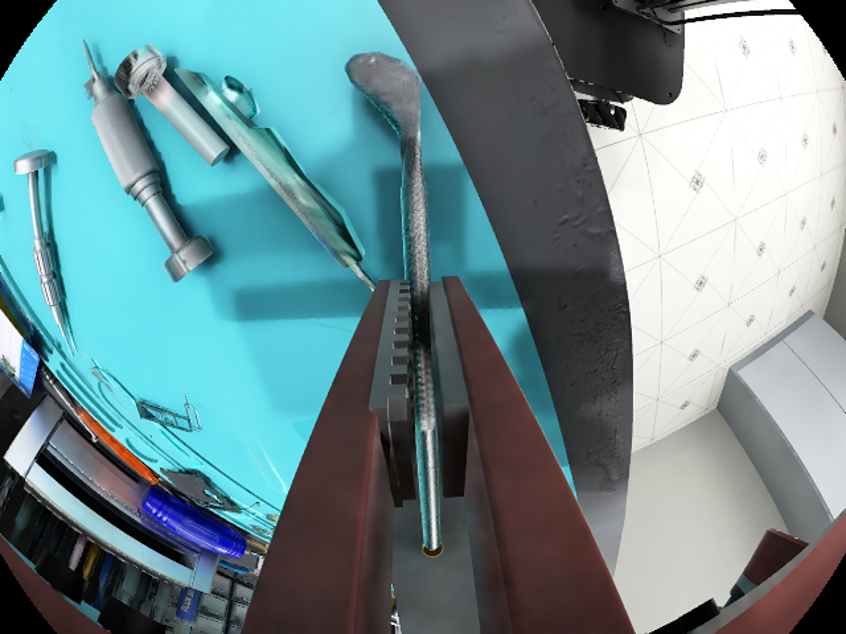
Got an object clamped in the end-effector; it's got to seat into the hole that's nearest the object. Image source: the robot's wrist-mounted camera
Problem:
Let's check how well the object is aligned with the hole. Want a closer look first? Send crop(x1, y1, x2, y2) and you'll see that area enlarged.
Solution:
crop(350, 460, 490, 600)
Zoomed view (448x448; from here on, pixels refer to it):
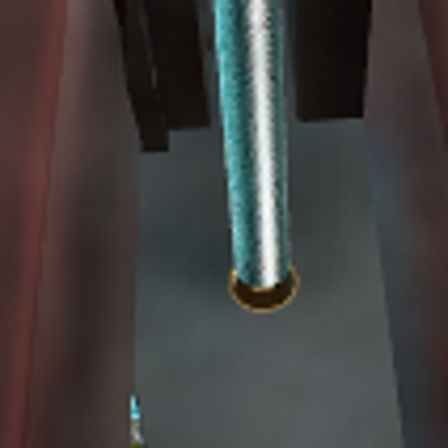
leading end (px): (262, 271)
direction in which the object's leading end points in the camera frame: [0.05, 0.98, 0.21]
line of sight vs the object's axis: 38.8 degrees
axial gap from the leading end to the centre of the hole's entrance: 1 mm
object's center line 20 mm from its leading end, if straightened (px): (263, 203)
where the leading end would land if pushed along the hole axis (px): (262, 274)
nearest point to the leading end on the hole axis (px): (263, 278)
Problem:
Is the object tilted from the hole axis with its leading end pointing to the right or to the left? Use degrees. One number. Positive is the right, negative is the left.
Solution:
2.4
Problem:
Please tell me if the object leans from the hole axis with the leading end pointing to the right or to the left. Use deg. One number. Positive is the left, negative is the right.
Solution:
-2.4
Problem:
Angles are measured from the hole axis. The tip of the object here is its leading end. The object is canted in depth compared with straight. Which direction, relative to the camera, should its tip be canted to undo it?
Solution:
Away from the camera
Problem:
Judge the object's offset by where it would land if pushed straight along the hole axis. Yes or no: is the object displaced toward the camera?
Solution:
No
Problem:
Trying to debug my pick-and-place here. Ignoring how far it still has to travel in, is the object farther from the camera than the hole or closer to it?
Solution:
Farther
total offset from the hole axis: 1 mm
